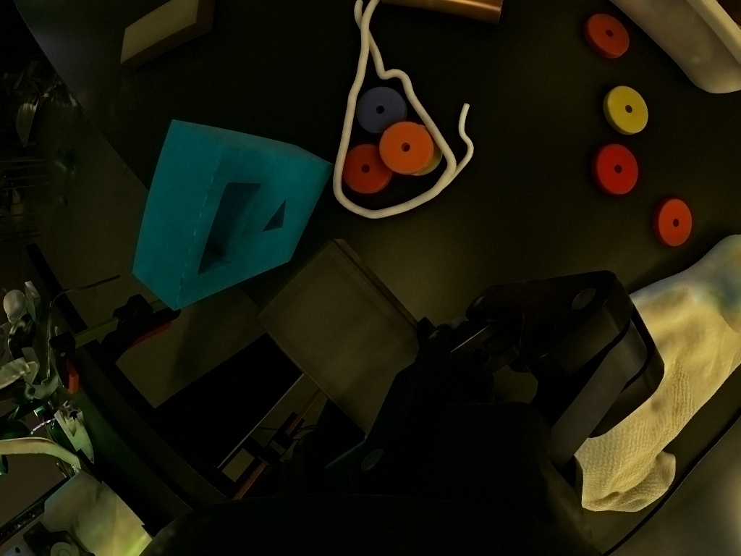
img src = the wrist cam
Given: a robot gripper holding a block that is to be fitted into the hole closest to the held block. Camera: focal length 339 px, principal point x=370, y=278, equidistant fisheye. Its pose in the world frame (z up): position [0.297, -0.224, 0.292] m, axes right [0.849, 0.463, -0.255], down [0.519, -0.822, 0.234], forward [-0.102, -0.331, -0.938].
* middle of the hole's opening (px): x=228, y=227
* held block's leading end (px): x=298, y=273
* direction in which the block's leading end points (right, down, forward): [-0.67, -0.74, -0.02]
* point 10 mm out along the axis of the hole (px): x=242, y=236
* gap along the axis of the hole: 48.7 mm
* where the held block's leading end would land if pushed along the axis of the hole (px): x=222, y=224
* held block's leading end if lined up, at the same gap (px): x=301, y=275
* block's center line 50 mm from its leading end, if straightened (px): x=390, y=332
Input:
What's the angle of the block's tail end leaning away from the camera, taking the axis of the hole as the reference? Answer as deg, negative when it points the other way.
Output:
8.8
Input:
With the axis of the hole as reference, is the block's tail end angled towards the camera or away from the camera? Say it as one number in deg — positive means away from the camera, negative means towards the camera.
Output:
8.8
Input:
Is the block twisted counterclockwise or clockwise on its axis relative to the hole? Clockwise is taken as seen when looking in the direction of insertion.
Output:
clockwise
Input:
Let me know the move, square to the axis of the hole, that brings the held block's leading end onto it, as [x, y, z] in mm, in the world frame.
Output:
[0.0, -2.9, -6.7]
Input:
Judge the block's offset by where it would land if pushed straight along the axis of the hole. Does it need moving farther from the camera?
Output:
Yes.
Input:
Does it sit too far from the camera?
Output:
No.
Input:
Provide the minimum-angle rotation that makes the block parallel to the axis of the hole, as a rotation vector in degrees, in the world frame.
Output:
[0, -1, 18]
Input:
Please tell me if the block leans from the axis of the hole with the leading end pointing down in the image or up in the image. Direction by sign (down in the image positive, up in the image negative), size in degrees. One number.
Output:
-15.7
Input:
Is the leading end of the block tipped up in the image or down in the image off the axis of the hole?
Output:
up
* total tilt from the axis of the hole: 18.0°
